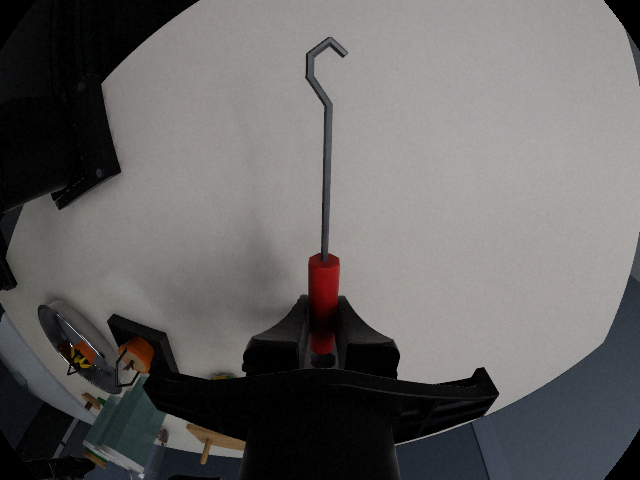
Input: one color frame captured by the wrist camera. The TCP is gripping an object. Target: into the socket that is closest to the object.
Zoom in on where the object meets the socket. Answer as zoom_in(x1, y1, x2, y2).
zoom_in(260, 270, 410, 420)
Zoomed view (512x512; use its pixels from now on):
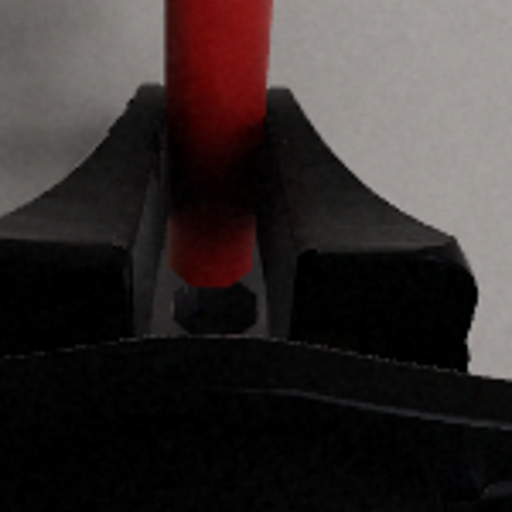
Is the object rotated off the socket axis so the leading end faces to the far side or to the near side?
Far side
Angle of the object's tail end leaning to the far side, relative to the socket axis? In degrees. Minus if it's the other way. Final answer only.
-2
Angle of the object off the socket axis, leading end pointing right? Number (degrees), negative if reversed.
+1
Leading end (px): [209, 258]
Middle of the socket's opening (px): [215, 307]
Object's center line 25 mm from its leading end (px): [212, 177]
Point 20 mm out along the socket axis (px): [219, 251]
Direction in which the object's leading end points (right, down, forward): [-0.02, 0.90, 0.44]
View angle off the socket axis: 39°
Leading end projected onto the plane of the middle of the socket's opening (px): [206, 315]
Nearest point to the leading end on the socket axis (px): [219, 250]
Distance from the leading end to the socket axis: 3 mm
